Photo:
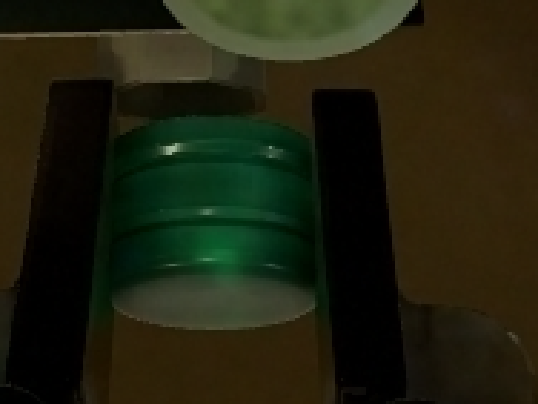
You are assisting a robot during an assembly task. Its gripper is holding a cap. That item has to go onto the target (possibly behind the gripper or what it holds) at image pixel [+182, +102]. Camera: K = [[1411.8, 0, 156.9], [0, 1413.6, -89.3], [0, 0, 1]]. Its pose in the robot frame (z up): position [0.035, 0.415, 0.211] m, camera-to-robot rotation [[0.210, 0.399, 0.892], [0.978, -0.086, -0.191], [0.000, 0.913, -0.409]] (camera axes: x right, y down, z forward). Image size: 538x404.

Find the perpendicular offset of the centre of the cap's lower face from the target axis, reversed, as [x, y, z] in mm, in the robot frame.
[-4.7, -2.6, 0.0]

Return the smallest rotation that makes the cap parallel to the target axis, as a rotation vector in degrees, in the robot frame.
[0, 7, 0]

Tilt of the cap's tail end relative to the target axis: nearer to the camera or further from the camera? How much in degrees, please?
7 deg nearer

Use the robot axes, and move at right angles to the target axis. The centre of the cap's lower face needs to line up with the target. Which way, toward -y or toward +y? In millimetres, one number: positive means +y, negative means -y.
-3

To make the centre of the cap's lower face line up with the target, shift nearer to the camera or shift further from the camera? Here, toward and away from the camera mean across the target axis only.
nearer

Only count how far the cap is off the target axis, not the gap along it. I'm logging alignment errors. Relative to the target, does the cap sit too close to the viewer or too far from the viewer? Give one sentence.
It sits too far from the viewer.

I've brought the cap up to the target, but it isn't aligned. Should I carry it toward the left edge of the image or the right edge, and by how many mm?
The left edge, 3 mm

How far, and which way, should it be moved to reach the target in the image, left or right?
3 mm left

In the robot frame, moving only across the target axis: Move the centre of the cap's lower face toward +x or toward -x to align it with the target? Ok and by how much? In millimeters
5 mm -x

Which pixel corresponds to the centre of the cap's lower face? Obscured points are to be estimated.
(213, 155)

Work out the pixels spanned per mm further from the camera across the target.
2.5

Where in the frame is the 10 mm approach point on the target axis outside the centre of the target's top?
(183, 189)

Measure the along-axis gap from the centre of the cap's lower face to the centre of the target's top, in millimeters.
5

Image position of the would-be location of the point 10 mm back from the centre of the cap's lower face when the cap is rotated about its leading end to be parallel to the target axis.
(214, 242)

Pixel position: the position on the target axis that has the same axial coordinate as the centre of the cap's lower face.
(183, 146)

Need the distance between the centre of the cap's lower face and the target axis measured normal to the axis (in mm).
5
